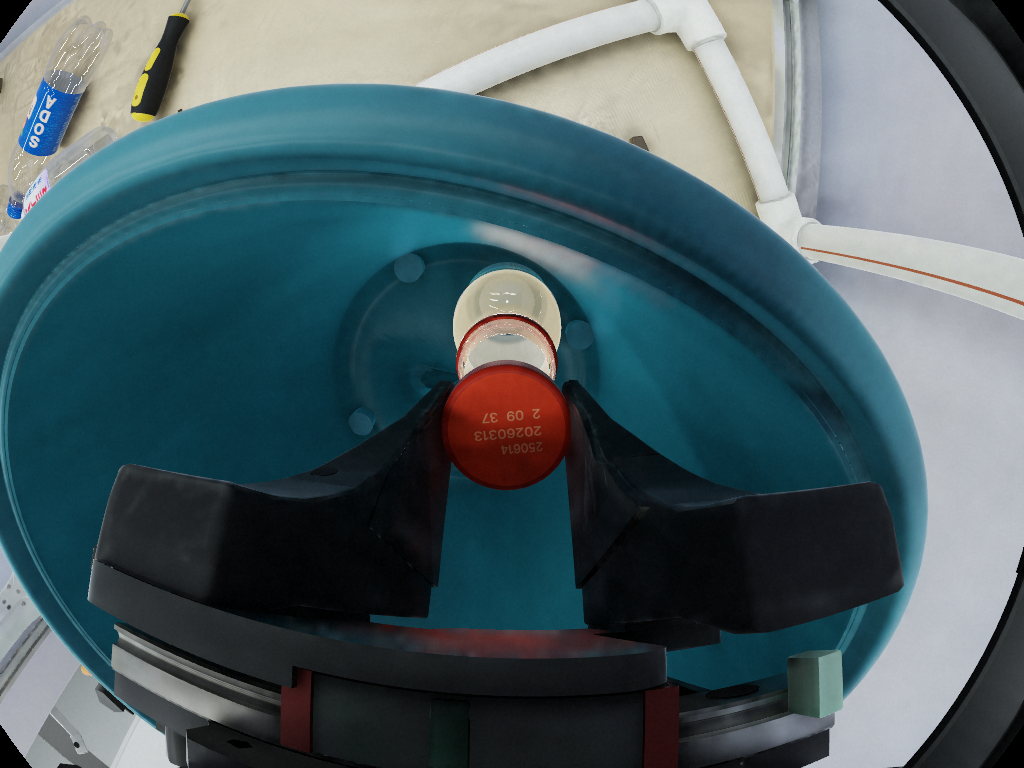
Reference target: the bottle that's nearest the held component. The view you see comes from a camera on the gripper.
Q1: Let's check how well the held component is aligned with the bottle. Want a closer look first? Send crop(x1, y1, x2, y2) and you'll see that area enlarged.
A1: crop(390, 240, 630, 480)
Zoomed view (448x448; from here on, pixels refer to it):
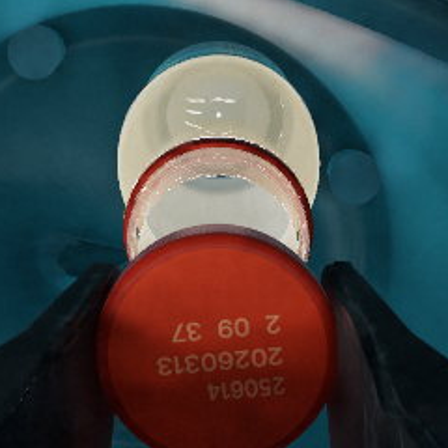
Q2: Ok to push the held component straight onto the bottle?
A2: Not yet. Swing the held component's tail end 12° away from the camera, pivoting on its leading end. Move the held component 0.0060 m towards the camera. Then guide it straight on.
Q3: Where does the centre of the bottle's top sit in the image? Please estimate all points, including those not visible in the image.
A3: [217, 252]
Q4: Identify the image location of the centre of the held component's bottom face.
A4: [217, 338]
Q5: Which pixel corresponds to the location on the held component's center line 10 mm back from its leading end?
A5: [217, 354]
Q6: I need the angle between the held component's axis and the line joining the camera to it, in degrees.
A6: 15
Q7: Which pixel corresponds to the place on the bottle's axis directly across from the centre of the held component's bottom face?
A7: [217, 306]
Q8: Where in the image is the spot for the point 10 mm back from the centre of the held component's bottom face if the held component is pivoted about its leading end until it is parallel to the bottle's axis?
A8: [217, 366]
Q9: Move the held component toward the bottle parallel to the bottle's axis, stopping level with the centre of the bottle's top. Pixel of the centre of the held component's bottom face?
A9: [217, 280]
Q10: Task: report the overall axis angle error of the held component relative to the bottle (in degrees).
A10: 12
